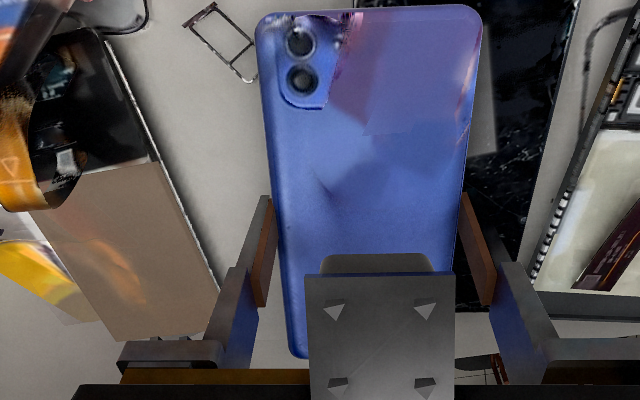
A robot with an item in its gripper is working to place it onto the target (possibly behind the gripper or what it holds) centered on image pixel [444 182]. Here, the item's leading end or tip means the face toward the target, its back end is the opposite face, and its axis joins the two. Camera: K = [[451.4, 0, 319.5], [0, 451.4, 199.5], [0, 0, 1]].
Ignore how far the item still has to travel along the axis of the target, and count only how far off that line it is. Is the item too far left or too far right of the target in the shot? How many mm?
Left, 35.2 mm

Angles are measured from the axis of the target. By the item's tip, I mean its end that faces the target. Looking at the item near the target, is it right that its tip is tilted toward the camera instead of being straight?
No

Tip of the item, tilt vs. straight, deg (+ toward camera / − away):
-4°

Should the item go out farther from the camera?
No

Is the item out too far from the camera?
Yes

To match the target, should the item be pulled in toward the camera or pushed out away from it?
Pulled in
